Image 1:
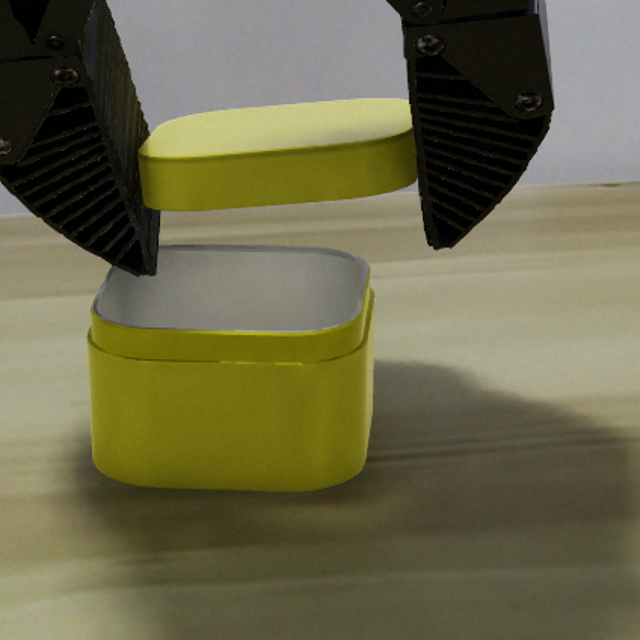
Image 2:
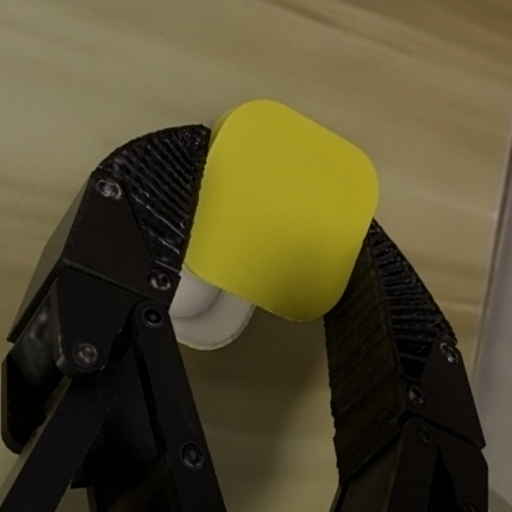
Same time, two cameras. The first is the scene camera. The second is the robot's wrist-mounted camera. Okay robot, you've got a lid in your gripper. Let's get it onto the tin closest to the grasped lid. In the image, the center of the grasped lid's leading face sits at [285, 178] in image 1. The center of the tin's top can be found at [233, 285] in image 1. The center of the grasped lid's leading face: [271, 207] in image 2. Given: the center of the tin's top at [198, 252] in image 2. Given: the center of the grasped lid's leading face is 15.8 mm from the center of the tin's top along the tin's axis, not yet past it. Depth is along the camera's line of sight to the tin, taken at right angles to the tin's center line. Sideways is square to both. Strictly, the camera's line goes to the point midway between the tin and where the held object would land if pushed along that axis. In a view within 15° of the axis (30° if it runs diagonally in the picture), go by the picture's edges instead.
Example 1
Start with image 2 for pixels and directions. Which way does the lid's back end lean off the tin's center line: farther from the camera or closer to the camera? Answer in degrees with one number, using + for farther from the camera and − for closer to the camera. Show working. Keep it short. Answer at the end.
Leading end at [271, 207]
10 mm back along its center line: [284, 208]
If it were straight, that would be at [285, 212]
The difference has a component of 3.1 px closer to the camera
At about 3.1 px/mm, that's 3.1 / 3.1 = 1.0 mm
Its back end leans asin(1.0 / 10) = 6° that way, so its leading end points farther from the camera
=> -6

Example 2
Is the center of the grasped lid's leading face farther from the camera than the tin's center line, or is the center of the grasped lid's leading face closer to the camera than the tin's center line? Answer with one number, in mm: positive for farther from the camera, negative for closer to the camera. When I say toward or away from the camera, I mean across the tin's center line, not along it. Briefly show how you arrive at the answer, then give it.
Image 2: leading end at [271, 207], tin at [198, 252]
Image 1: leading end at [285, 178], tin at [233, 285]
Let g be the gap along the axis, d the offset away from image 2's camera, and s the offset downward in image 2
s ≈ -22.1 mm
In image 2 it looks 10.5 mm out along the axis: 0.36 g + 0.92 d + 0.14 s = 10.5
In image 1 it looks 21.9 mm out along the axis: 0.94 g - 0.04 d - 0.33 s = 21.9
Solving: g = 15.9 mm, d = 8.6 mm
=> 8.6

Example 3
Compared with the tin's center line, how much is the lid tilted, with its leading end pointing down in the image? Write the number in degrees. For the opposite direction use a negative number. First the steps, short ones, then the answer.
Leading end at [271, 207]
10 mm back along its center line: [284, 208]
If it were straight, that would be at [285, 212]
The difference has a component of 3.4 px up in the image
At about 3.49 px/mm, that's 3.4 / 3.49 = 1.0 mm
Its back end leans asin(1.0 / 10) = 6° that way, so its leading end points down in the image
=> 6
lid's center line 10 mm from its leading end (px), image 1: [280, 130]
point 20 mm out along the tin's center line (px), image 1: [232, 189]
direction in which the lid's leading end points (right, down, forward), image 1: [0.10, 0.96, 0.26]
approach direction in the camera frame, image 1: [0.01, 0.93, 0.36]
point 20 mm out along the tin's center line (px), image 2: [219, 267]
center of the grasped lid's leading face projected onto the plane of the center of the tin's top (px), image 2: [252, 200]
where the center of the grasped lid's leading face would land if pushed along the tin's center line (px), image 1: [286, 251]
